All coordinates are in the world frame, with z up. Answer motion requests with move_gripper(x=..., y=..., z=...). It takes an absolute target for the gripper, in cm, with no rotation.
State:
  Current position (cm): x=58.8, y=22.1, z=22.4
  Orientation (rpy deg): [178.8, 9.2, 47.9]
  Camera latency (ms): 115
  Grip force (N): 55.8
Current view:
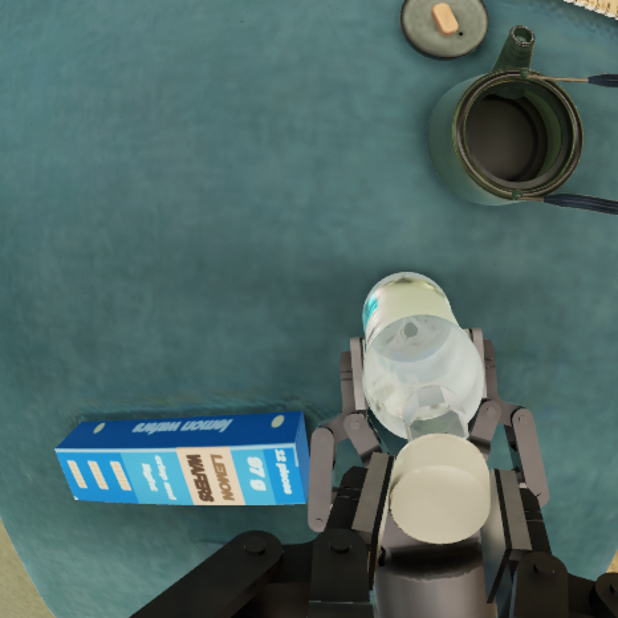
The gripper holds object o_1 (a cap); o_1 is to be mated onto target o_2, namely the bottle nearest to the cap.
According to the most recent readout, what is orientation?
[178.8, 9.2, 47.9]
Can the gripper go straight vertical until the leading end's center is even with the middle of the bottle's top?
move_gripper(x=58.8, y=22.1, z=19.2)
